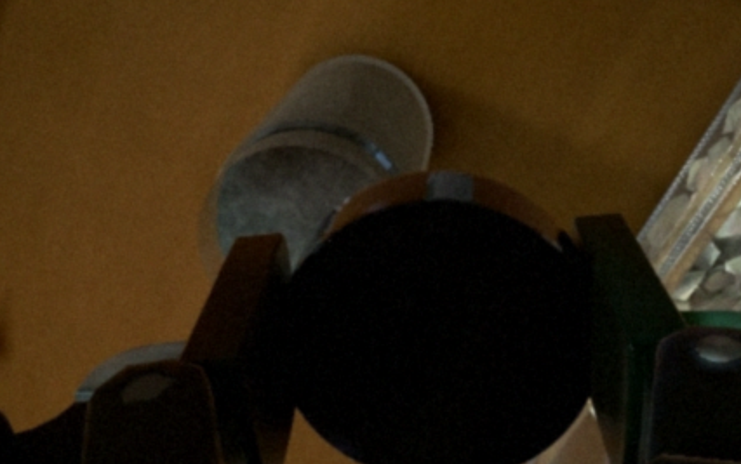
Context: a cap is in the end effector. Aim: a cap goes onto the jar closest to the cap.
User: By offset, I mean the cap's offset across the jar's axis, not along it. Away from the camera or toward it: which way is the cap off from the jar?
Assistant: toward
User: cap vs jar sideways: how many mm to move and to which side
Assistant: 25 mm, left
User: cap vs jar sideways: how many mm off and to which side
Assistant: 25 mm, right
